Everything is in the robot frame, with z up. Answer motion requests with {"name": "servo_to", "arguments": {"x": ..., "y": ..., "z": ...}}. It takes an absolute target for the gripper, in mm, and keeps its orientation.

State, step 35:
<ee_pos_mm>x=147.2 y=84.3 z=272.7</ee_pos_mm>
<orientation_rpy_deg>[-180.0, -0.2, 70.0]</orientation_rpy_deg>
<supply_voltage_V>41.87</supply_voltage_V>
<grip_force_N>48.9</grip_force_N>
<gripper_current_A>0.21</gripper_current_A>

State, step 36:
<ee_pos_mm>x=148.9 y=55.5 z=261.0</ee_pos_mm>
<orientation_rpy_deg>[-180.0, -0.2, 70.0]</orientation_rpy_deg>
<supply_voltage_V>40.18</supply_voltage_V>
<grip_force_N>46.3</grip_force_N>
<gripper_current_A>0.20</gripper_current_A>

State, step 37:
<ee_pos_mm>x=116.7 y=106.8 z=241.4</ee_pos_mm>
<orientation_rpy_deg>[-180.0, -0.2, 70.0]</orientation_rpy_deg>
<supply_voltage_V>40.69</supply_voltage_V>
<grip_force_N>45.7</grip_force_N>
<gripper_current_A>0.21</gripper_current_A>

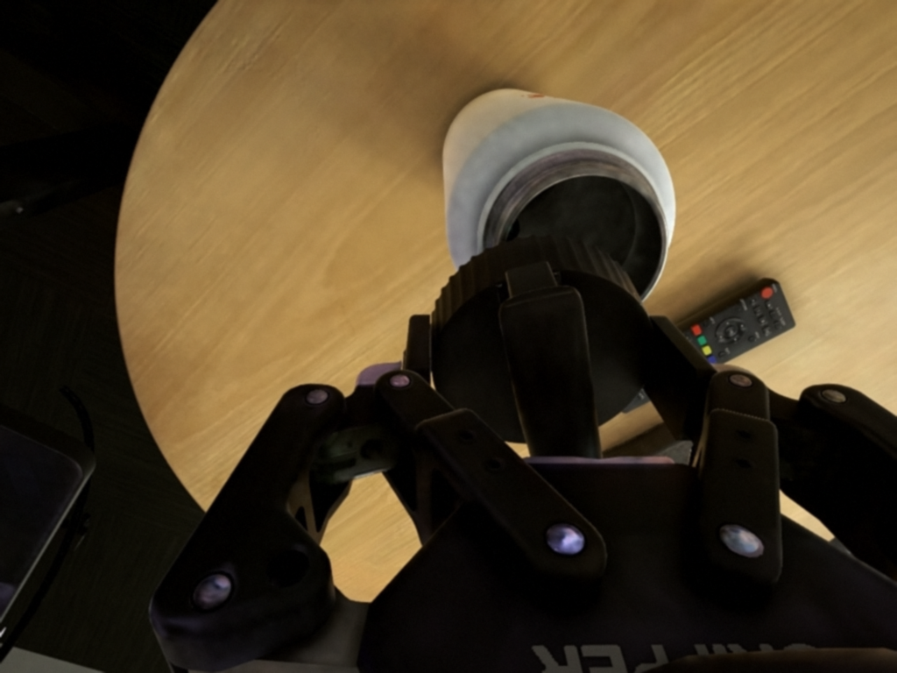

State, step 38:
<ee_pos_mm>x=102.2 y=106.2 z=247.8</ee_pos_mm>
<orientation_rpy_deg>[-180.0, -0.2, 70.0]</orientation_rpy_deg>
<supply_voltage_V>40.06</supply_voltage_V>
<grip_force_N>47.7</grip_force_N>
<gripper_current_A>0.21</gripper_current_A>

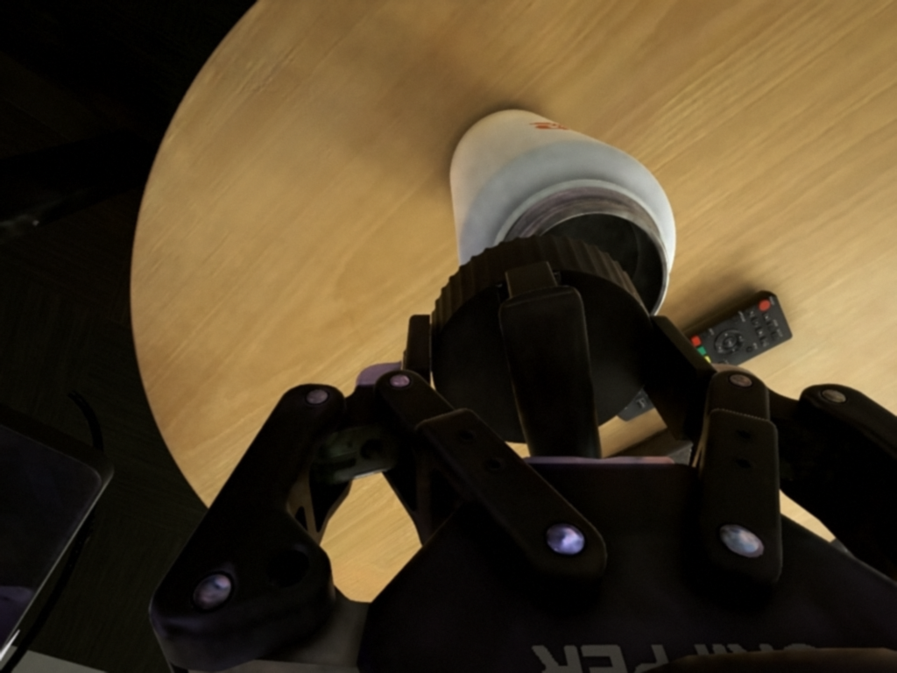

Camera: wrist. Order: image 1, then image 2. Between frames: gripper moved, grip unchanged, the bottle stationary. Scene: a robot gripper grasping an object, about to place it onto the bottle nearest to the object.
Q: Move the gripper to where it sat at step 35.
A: {"name": "servo_to", "arguments": {"x": 147.2, "y": 84.3, "z": 272.7}}

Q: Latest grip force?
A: 47.7 N

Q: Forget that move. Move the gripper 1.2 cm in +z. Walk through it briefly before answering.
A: Now at x=102.2 y=106.2 z=247.8
Move by x=0.0 y=0.0 z=12.0
x: 102.2 + 0.0 = 102.2
y: 106.2 + 0.0 = 106.2
z: 247.8 + 12.0 = 259.8
So: {"name": "servo_to", "arguments": {"x": 102.2, "y": 106.2, "z": 259.8}}
